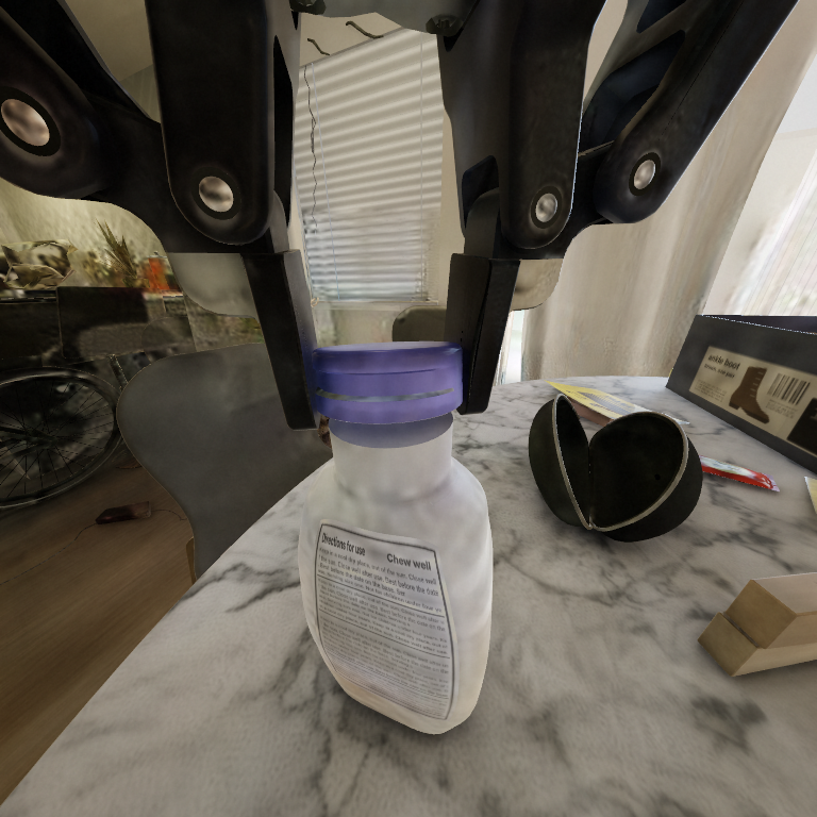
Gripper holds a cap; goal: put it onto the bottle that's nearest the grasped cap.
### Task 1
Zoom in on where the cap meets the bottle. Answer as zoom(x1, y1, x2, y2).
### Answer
zoom(270, 230, 530, 490)
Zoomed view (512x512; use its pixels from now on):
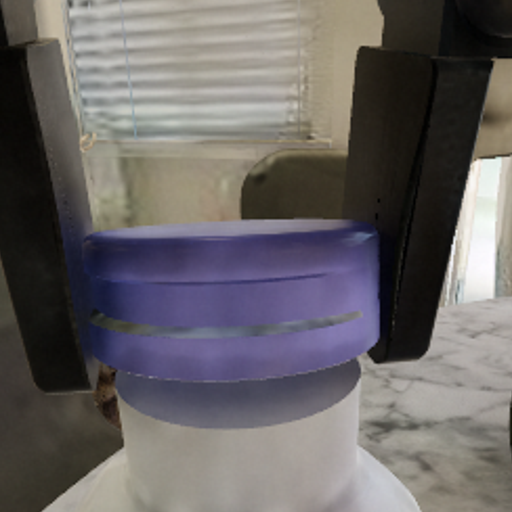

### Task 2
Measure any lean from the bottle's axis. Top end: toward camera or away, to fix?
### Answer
toward

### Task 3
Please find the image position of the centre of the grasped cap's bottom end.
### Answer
[236, 336]

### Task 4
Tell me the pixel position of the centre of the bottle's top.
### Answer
[237, 364]

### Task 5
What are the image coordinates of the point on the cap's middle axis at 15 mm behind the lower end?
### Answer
[230, 228]

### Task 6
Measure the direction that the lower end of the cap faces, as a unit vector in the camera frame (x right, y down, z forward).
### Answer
[0.04, 0.96, 0.28]

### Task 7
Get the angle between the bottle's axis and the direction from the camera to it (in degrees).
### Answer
65°

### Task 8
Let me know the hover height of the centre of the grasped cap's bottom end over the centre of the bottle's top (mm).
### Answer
4.4 mm

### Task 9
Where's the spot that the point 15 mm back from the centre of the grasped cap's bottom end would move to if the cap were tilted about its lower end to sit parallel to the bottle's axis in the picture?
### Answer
[231, 230]

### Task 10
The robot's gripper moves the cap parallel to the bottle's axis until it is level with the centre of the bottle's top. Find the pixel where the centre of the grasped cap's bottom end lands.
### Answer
[237, 364]
